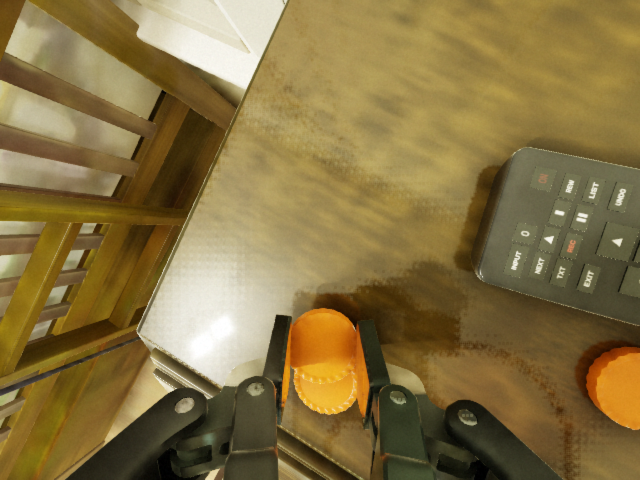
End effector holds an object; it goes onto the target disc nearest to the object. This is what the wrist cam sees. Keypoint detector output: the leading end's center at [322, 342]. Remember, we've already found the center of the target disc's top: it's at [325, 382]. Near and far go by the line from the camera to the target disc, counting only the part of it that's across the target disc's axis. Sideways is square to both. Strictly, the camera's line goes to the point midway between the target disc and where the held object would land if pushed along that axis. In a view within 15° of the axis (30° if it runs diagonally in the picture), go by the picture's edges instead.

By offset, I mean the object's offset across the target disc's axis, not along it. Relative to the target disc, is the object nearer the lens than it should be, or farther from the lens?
Nearer
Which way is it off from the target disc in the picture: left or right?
Left
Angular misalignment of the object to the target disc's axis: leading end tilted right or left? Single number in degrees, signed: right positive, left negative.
-11
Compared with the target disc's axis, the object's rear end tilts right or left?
Right
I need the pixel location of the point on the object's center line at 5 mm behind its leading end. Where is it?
[322, 347]
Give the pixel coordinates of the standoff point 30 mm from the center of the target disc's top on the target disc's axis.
[312, 420]
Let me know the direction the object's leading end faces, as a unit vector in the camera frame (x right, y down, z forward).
[0.00, -0.09, 1.00]
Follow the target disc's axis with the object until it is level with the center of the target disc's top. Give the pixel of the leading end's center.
[325, 337]
